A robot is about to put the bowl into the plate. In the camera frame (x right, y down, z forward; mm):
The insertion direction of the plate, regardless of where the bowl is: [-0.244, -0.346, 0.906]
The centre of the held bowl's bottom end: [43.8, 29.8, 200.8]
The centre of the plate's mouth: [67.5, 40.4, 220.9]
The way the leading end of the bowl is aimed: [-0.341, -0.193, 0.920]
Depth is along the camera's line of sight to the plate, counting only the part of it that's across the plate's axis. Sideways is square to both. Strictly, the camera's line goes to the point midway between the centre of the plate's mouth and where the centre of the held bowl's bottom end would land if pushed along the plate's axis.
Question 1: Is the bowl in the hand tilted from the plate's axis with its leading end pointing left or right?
Left
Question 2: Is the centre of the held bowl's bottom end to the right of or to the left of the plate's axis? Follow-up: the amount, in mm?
Left, 8.1 mm
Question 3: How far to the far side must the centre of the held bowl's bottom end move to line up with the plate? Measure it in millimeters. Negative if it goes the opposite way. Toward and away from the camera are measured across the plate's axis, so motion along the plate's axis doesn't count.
30.5
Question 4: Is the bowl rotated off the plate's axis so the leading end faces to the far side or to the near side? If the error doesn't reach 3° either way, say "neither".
neither
